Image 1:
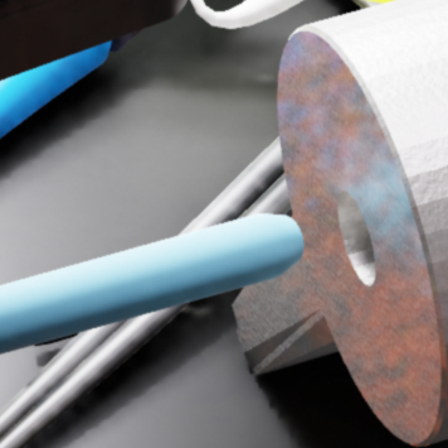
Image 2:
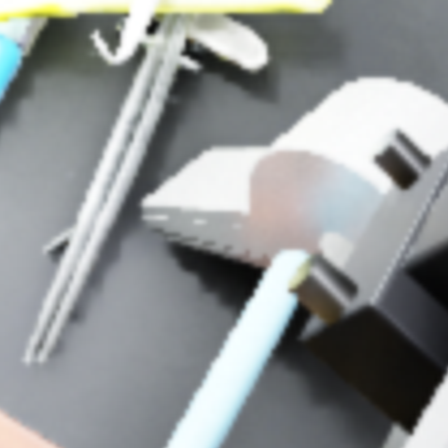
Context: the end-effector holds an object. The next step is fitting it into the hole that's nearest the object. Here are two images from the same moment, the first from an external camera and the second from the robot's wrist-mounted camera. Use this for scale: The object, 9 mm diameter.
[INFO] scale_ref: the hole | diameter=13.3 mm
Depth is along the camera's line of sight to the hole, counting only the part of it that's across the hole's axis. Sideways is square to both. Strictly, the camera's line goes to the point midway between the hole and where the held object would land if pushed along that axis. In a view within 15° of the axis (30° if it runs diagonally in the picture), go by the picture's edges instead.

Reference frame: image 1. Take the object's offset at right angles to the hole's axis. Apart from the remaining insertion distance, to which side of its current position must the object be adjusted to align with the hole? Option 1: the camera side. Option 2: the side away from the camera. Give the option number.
1

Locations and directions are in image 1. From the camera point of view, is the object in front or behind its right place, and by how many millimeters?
Behind, 7.4 mm

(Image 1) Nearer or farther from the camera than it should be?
farther

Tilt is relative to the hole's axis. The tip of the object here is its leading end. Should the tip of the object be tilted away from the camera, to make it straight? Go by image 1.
No

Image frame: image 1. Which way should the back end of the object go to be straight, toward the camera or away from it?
Away from the camera, by 21°.

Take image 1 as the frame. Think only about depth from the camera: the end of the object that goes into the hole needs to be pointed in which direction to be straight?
Toward the camera

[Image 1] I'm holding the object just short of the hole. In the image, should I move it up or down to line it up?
down

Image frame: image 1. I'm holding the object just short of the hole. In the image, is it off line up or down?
up
